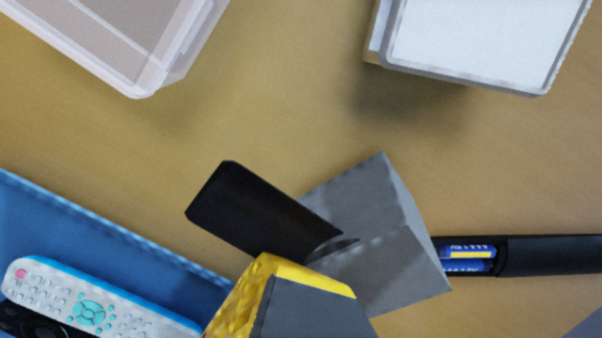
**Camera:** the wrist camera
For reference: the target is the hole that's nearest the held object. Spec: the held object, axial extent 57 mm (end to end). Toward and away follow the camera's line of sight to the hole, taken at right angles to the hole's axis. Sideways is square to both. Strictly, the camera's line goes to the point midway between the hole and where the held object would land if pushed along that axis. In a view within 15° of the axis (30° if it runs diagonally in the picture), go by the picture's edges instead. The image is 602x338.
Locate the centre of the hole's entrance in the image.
(324, 251)
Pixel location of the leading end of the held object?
(315, 252)
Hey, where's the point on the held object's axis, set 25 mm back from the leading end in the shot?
(270, 224)
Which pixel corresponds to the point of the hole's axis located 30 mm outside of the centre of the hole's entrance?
(286, 205)
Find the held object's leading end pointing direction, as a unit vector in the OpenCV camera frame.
[0.79, 0.55, 0.28]
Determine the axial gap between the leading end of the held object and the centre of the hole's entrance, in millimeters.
5.7
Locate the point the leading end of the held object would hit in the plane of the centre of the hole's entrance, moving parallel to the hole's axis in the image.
(322, 260)
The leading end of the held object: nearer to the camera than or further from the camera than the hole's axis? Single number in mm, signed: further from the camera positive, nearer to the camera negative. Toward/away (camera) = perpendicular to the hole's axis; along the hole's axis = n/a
-4.6
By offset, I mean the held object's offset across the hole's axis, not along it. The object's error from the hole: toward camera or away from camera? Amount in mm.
Toward camera, 4.6 mm.
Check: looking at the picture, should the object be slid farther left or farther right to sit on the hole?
Farther right
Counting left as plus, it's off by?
3.5 mm
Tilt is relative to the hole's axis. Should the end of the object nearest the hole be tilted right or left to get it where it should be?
left
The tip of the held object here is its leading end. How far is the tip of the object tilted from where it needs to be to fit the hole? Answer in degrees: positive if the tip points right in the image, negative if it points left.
+17°
